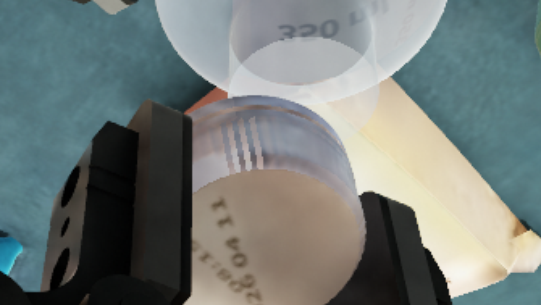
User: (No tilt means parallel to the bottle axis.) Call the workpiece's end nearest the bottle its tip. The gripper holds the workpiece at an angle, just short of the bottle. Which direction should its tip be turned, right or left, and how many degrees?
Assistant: Right, 8 degrees
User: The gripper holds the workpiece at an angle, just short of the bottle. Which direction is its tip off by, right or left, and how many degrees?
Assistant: Left, 8 degrees
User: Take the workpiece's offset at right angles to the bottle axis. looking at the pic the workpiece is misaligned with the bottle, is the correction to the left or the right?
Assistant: to the right
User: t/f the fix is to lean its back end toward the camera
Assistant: false
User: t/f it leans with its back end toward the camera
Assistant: true
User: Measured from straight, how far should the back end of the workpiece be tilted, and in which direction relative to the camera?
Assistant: 9°, away from the camera
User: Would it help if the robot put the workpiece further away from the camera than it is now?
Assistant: No
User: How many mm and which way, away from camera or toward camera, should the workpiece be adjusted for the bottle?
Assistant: 2 mm toward the camera.
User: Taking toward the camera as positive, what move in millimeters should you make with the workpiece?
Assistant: 2 mm
